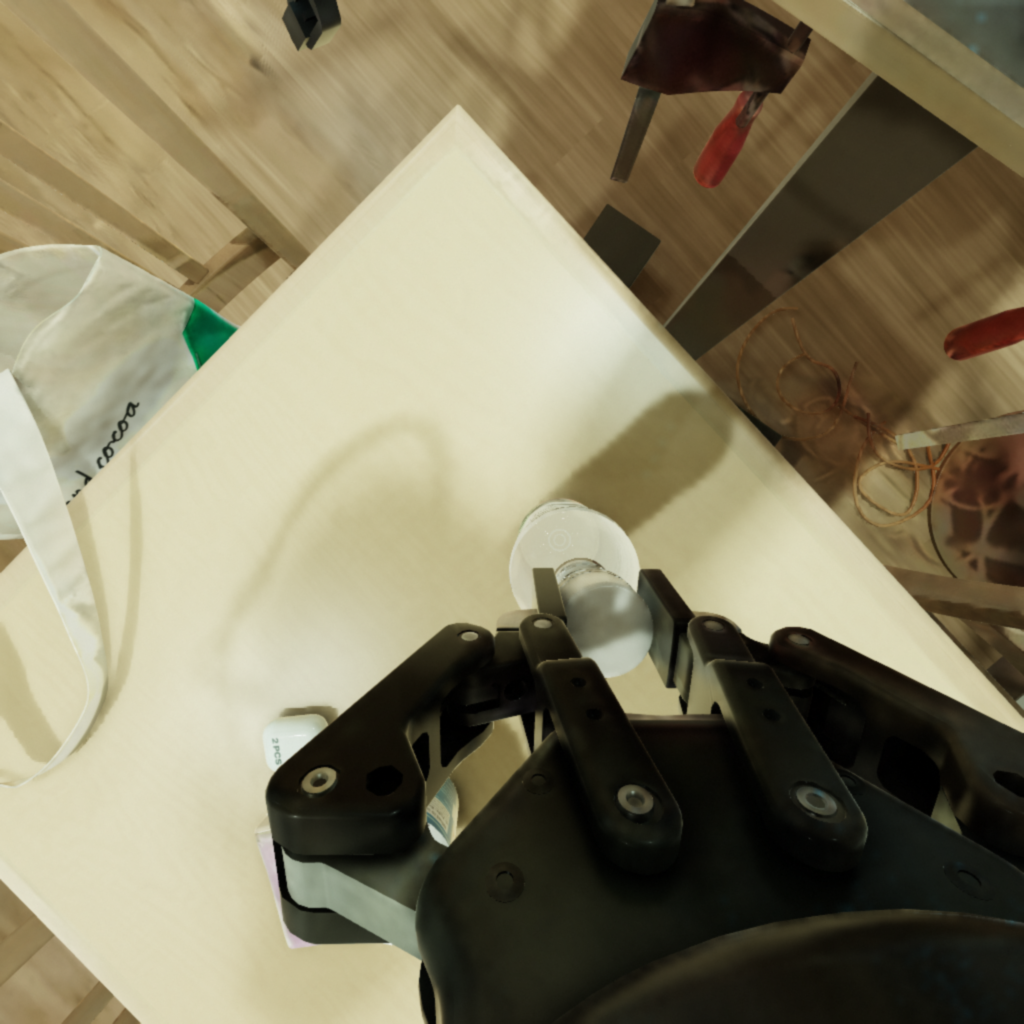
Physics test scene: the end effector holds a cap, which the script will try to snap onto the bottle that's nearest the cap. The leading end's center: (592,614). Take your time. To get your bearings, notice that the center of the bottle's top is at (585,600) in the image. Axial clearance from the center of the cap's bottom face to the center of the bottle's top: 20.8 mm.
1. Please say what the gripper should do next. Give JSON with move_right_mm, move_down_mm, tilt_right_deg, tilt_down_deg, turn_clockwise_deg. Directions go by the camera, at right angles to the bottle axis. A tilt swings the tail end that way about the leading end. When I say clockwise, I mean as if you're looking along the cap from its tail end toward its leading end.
{"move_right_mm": -0.1, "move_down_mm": 0.1, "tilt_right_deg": -3, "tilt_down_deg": 3, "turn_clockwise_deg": 0}
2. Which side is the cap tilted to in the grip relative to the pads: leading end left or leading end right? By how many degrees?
0 degrees
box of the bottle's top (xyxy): [554, 568, 617, 631]
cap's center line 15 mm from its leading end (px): (601,624)
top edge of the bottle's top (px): (586,568)
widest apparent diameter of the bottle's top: 64 px
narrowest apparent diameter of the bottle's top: 62 px
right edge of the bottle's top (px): (618,600)
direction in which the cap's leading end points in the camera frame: [-0.02, -0.01, 1.00]
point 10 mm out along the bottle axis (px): (588,606)
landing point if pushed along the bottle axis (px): (586,599)
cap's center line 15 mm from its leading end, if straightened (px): (598,626)
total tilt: 5 degrees
